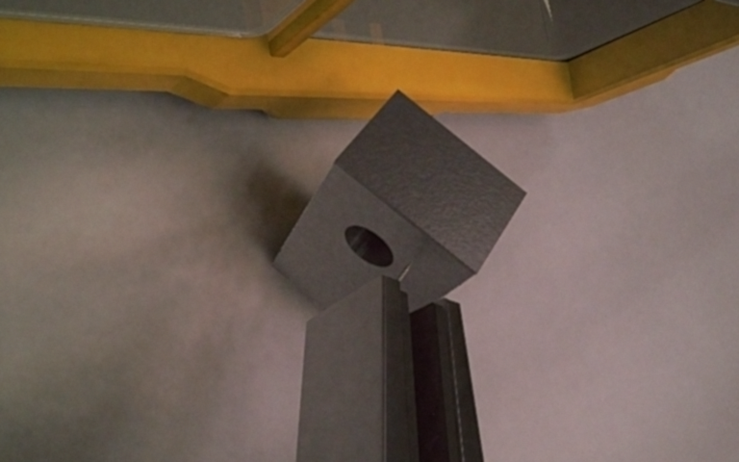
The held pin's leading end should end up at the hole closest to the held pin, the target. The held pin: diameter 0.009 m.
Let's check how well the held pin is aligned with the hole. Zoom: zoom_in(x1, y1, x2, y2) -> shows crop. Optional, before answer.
zoom_in(330, 70, 590, 330)
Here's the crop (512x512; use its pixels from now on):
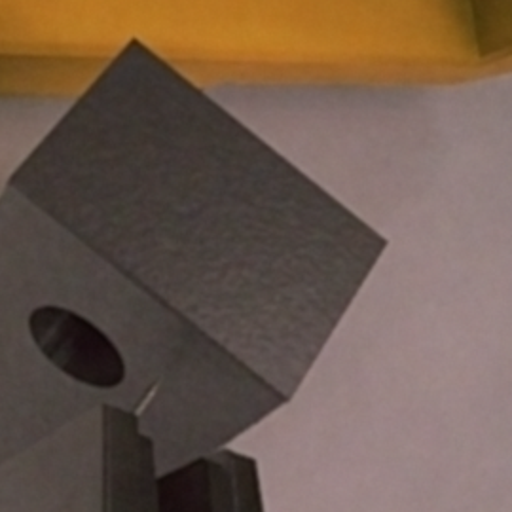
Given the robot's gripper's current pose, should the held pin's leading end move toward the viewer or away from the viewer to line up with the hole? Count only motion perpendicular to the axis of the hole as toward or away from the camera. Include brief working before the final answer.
Leading end at [162, 375], hole at [76, 347]
Gap along the axis ≈ 0.4 mm
Pushed straight in, it lands at [164, 372]
Its miss has a component of 31.7 px toward the viewer
Scale that way ≈ 4.67 px/mm
Offset = 31.7 / 4.67 = 6.8 mm
Answer: Away
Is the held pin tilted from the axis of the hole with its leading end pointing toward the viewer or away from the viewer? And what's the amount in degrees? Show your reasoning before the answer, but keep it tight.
If it were straight, the held pin would be seen about 59° from end-on
It's seen about 63° from end-on
Its rear end leans 63 - 59 = 4° away from the viewer, so its leading end points toward the viewer
Answer: Toward, 4 deg
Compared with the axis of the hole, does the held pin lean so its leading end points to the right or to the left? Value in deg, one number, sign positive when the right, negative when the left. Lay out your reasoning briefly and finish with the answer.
Leading end at [162, 375]
10 mm back along its center line: [111, 445]
If it were straight, that would be at [114, 444]
The difference has a component of 1.2 px to the left
At about 9.76 px/mm, that's 1.2 / 9.76 = 0.1 mm
Its rear end leans asin(0.1 / 10) = 1° that way, so its leading end points to the right
Answer: 1
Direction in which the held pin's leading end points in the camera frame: [0.55, -0.70, 0.45]
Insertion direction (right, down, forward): [0.52, -0.68, 0.52]
